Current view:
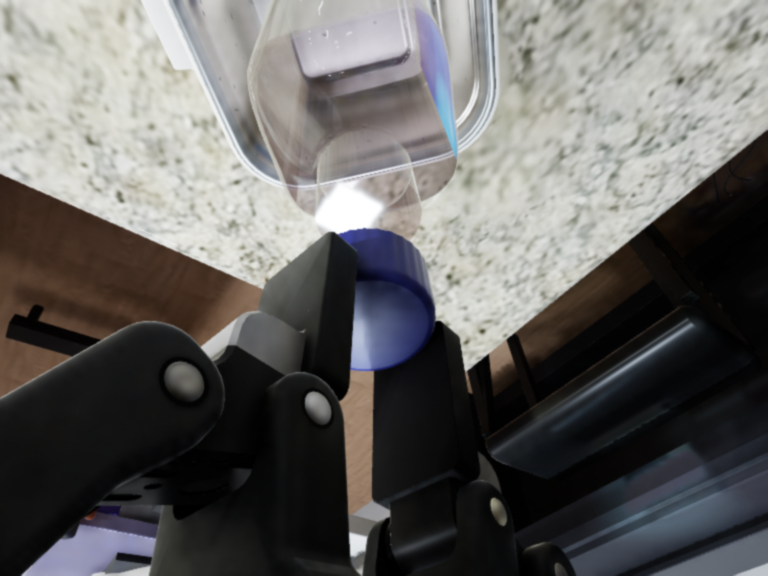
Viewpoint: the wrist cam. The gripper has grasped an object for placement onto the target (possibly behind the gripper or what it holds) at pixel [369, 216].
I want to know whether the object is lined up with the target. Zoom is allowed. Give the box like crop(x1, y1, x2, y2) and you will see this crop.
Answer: crop(290, 140, 530, 380)
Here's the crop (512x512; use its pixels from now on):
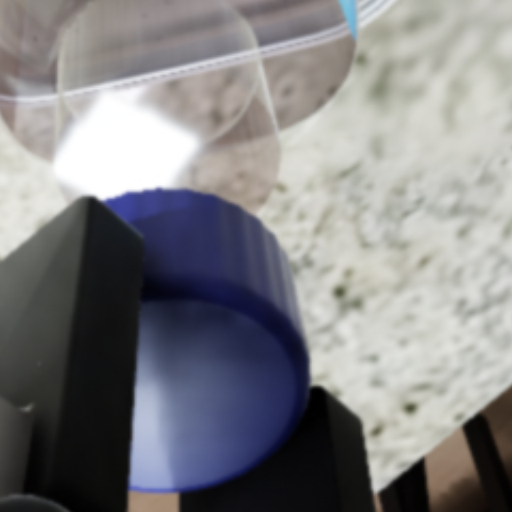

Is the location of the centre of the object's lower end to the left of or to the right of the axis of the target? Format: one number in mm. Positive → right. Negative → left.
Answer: -2.1

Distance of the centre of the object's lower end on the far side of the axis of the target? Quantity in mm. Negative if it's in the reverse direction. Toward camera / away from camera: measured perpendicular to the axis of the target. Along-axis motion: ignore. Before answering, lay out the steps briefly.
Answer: Leading end at x=162, y=303, target at x=168, y=164
Gap along the axis ≈ 8.6 mm
Pushed straight on, it lands at x=158, y=256
Its miss has a component of 91.1 px to the far side
Scale that way ≈ 6.87 px/mm
Offset = 91.1 / 6.87 = 13.3 mm
Answer: 13.3

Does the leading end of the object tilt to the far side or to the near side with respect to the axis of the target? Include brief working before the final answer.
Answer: Leading end at x=162, y=303
10 mm back along its center line: x=166, y=358
If it were straight, that would be at x=166, y=364
The difference has a component of 5.2 px to the near side
At about 6.57 px/mm, that's 5.2 / 6.57 = 0.8 mm
Its back end leans asin(0.8 / 10) = 5° that way, so its leading end points to the far side
Answer: Far side

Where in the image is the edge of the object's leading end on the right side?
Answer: x=295, y=291

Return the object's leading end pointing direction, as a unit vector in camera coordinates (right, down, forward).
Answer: [-0.08, -0.61, 0.79]

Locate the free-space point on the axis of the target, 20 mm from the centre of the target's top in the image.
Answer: x=179, y=277
